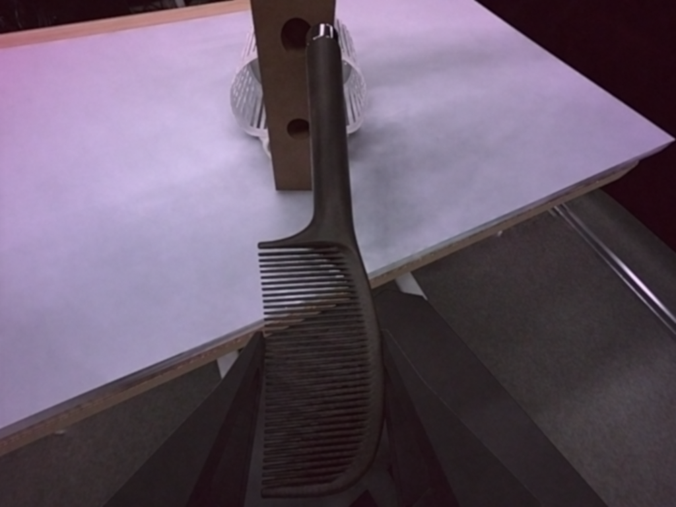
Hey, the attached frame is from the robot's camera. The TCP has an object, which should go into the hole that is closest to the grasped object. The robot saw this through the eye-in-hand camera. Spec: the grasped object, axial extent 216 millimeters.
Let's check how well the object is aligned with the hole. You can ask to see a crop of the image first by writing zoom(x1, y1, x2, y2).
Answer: zoom(190, 0, 390, 200)
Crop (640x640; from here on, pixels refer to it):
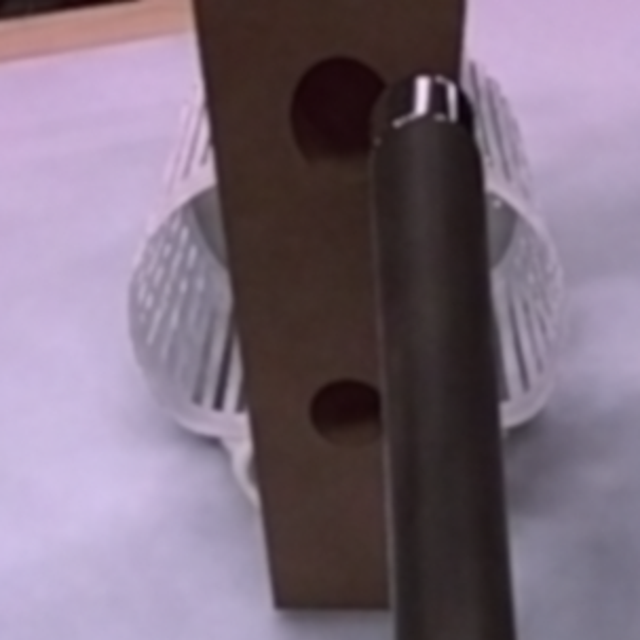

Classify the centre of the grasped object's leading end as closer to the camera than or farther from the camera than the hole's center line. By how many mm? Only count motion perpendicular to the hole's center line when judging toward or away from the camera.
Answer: closer, 9 mm

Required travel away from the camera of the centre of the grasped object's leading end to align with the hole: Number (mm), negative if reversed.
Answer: 9

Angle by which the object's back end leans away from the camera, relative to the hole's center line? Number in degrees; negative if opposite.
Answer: 16

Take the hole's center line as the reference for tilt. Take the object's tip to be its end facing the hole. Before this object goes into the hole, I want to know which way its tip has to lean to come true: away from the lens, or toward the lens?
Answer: Away from the lens

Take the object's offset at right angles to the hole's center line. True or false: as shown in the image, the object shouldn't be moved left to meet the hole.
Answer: False
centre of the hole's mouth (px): [345, 122]
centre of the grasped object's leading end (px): [424, 124]
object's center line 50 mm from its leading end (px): [441, 390]
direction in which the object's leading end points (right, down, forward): [-0.06, -0.98, 0.19]
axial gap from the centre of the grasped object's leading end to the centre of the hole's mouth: 20 mm
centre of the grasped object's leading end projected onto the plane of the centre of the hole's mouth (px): [419, 63]
